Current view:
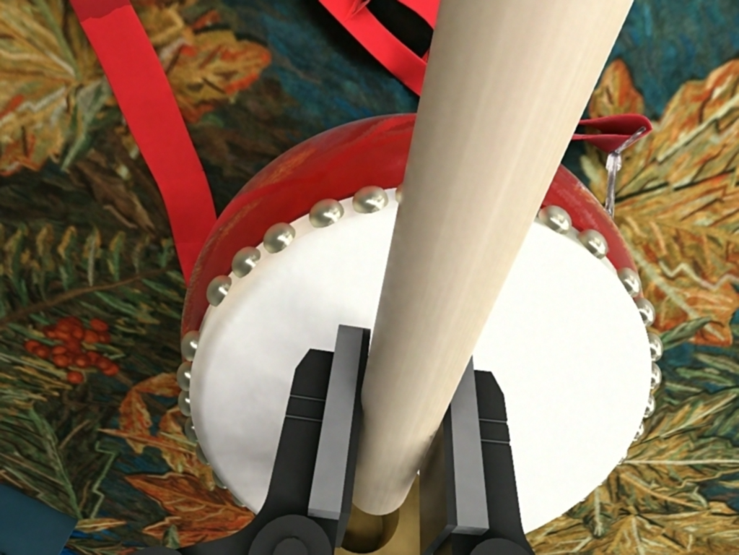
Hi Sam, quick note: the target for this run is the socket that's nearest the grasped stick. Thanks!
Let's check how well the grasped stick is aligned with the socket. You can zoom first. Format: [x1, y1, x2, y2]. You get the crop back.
[260, 315, 500, 555]
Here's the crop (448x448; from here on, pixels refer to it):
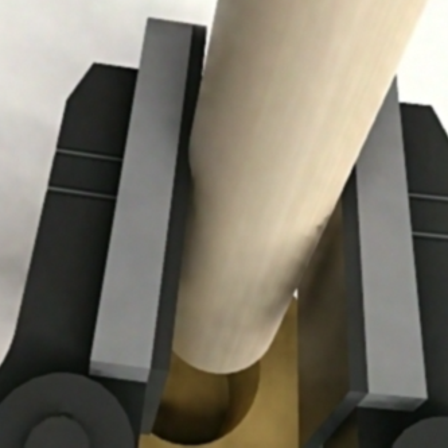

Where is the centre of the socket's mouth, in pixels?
[188, 361]

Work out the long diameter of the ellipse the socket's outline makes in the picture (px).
161 px

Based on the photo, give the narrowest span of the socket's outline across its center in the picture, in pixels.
144 px

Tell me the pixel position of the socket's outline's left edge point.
[115, 357]

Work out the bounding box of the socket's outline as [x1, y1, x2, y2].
[115, 285, 260, 445]

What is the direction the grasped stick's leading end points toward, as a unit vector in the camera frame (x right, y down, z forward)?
[-0.13, 0.72, 0.69]

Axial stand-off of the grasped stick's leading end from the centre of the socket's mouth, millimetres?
7 mm

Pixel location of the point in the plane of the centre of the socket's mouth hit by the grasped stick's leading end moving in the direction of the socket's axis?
[203, 330]

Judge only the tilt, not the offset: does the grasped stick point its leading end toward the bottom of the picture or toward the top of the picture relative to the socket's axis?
Down

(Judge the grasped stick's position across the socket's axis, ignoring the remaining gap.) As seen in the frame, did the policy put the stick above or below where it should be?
Above

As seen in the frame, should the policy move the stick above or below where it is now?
Below

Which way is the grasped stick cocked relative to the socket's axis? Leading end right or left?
Right

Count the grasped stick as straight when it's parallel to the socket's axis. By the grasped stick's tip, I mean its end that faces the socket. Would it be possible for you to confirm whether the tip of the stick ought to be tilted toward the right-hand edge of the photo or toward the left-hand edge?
It ought to be tilted toward the left-hand edge.

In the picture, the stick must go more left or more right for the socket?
More left
